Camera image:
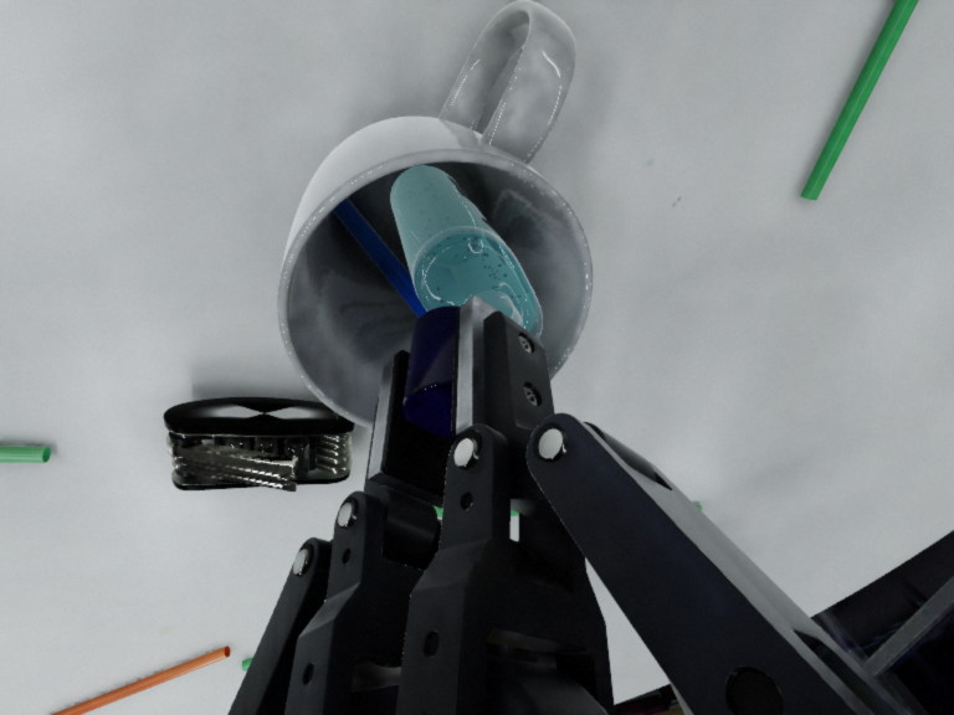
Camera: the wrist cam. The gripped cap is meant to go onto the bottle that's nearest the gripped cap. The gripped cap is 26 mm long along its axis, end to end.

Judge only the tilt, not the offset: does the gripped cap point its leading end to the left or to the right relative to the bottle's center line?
Right
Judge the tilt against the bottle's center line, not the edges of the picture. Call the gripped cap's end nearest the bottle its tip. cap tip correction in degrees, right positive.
-16
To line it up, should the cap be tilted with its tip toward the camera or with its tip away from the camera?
Tilt it 9° with its tip away from the camera.
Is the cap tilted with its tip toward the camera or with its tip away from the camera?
It's tilted 9° with its tip toward the camera.
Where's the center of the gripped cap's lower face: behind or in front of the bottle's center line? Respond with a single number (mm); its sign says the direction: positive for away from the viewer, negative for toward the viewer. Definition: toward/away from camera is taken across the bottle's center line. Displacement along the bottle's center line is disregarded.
-4.1
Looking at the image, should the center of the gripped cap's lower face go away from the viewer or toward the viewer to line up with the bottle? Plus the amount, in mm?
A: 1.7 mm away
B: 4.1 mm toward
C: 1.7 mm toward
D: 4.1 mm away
D
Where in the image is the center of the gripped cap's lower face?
(453, 335)
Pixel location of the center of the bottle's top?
(487, 314)
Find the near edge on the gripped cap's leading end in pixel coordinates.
(438, 306)
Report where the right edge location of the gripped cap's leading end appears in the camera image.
(493, 327)
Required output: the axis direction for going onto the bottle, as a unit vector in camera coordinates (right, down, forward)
[-0.22, -0.56, 0.80]
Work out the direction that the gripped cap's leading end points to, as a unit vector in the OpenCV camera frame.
[0.00, -0.75, 0.67]
